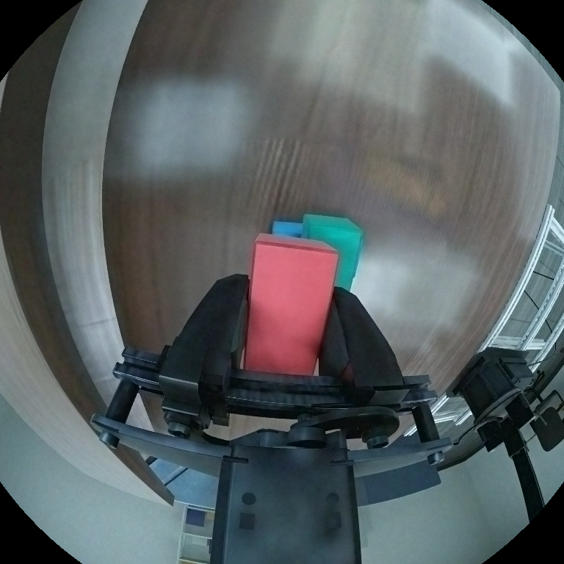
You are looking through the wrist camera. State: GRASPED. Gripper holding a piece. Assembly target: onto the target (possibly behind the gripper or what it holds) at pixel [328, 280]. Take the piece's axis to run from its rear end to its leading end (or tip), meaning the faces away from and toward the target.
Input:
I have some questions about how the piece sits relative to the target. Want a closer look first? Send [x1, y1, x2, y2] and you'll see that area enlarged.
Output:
[160, 130, 420, 390]
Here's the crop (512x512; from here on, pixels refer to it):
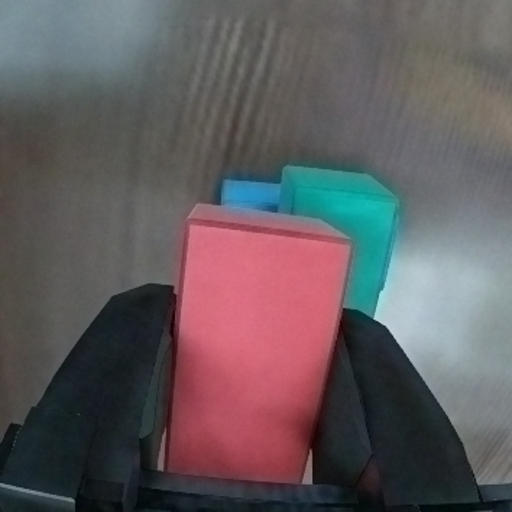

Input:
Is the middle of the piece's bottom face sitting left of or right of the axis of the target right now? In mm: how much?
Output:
left, 25.1 mm

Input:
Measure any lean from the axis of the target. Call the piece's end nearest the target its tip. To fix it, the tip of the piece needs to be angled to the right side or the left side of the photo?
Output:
It needs to be angled to the right side.

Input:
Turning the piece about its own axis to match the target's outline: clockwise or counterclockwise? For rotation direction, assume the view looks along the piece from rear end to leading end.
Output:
counterclockwise

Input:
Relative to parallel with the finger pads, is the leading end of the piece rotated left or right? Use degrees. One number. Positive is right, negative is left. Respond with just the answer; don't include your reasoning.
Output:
0

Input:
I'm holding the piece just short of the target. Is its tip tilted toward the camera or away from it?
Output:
Away from the camera.

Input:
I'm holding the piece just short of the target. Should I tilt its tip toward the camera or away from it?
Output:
Toward the camera.
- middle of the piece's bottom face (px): (241, 336)
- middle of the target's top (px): (331, 296)
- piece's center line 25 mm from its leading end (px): (246, 384)
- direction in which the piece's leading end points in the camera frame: [-0.03, -0.29, 0.96]
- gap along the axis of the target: 20.2 mm
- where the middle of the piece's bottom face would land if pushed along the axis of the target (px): (239, 297)
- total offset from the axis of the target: 26.0 mm
